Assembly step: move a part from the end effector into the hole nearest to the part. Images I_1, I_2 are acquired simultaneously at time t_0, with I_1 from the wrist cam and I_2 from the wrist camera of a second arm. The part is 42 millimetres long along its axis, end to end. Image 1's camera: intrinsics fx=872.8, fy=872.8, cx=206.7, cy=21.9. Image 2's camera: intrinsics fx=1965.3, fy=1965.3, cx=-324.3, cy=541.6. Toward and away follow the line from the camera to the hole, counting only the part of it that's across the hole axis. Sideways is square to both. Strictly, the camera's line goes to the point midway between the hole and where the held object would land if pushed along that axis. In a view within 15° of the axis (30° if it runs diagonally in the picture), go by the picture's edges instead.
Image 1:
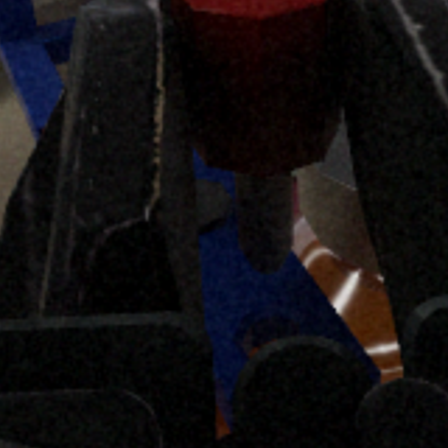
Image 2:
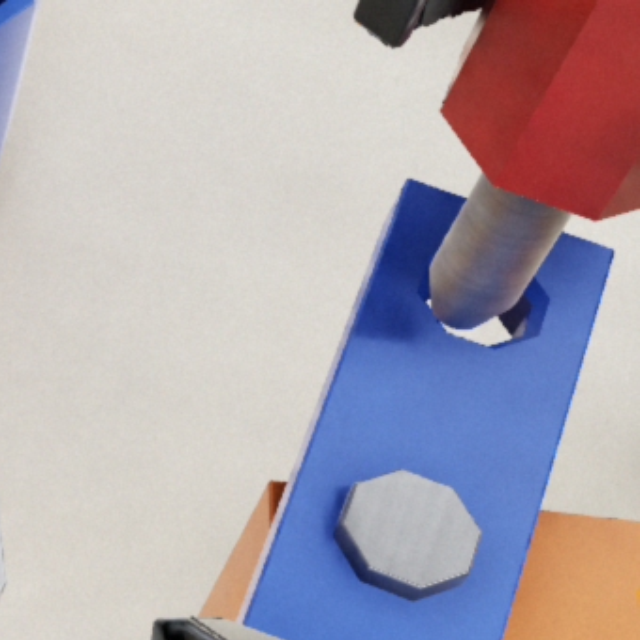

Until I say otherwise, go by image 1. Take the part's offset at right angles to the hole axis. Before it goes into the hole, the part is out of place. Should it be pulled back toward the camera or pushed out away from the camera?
Pulled back
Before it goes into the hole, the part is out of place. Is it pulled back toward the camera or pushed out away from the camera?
Pushed out
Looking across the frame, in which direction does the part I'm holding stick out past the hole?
To the left.
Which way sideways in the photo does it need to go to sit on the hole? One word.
right
